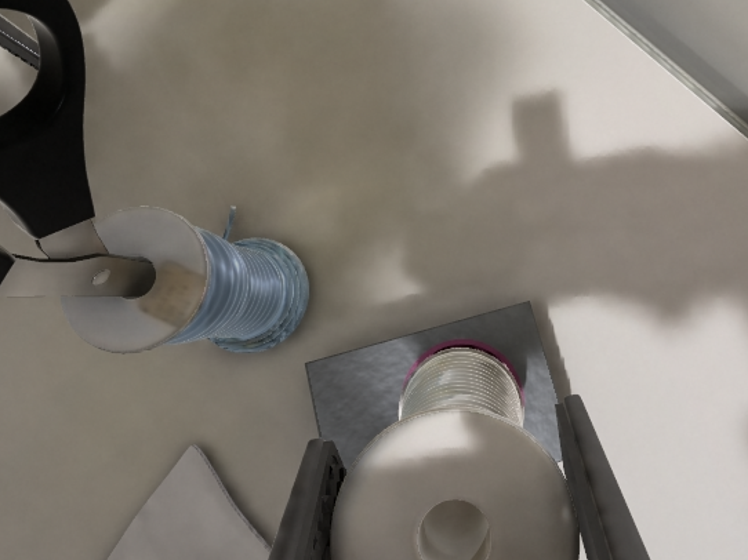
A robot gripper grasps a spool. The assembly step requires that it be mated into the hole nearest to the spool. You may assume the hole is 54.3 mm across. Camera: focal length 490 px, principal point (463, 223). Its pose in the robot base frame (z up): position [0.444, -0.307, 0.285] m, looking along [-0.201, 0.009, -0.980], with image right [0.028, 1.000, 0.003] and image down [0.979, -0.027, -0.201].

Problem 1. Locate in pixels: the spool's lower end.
(461, 411)
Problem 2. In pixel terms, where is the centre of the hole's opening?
(462, 402)
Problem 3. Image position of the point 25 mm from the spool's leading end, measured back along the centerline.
(460, 428)
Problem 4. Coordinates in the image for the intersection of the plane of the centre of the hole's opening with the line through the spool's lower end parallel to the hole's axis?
(461, 401)
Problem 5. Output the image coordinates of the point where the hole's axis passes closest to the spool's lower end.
(462, 412)
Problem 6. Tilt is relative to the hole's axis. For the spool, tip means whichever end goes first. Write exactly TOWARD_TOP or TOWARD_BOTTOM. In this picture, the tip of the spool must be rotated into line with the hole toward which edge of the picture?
TOWARD_BOTTOM
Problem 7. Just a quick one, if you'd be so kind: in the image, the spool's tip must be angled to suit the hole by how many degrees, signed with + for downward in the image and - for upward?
+5°
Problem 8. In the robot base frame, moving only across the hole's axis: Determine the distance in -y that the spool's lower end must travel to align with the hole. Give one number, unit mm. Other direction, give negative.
-0.5
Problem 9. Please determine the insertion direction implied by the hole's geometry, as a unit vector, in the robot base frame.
[0.00, 0.00, -1.00]
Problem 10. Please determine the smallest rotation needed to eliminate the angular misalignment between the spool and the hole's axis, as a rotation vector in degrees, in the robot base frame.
[-1, -5, 0]
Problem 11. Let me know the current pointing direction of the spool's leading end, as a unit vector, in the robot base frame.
[-0.08, 0.01, -1.00]
